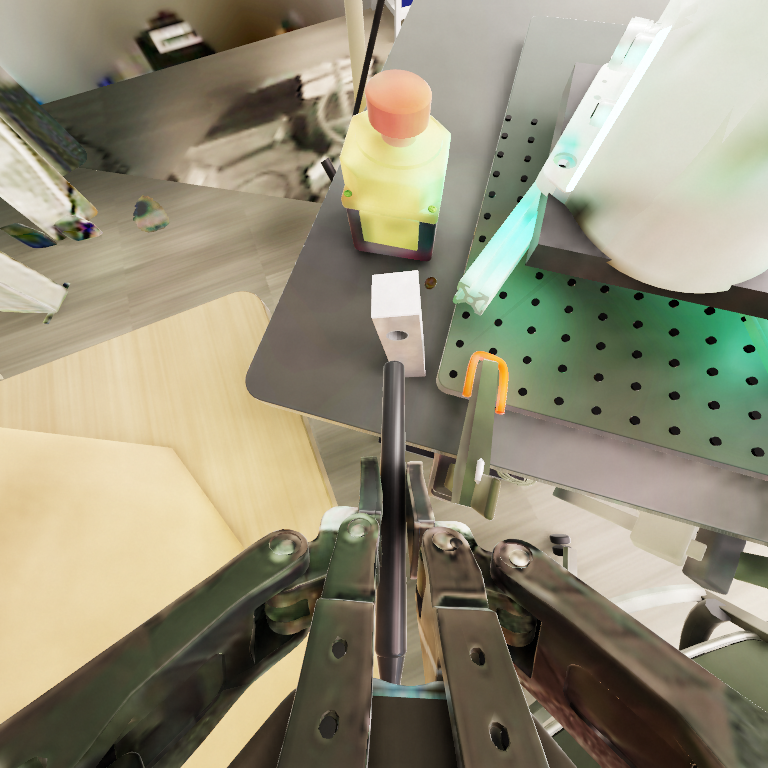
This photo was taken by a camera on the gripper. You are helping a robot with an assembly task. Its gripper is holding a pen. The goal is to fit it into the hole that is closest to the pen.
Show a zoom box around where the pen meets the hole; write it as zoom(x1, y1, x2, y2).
zoom(300, 290, 460, 450)
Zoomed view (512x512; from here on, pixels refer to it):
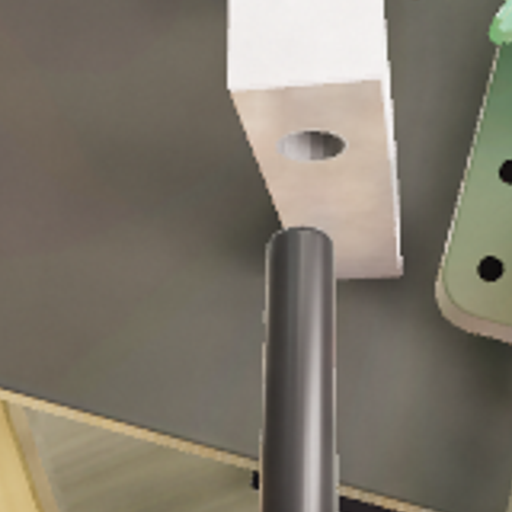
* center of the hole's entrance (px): (311, 146)
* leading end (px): (301, 238)
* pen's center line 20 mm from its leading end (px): (300, 346)
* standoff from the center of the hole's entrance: 18.2 mm
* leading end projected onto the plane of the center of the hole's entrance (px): (300, 139)
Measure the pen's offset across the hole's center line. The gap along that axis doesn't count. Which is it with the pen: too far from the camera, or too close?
Too close to the camera, 2.5 mm.
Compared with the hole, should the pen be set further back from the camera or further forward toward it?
Further back
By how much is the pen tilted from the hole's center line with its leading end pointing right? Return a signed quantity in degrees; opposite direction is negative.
1
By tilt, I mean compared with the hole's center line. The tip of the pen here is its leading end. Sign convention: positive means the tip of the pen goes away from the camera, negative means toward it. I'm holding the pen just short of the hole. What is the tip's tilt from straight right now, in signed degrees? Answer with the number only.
12
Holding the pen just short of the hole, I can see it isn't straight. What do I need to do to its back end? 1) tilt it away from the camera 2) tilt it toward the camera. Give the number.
1
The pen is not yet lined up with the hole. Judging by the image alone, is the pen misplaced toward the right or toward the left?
Toward the left
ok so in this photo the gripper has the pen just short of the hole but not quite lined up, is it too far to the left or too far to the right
too far to the left
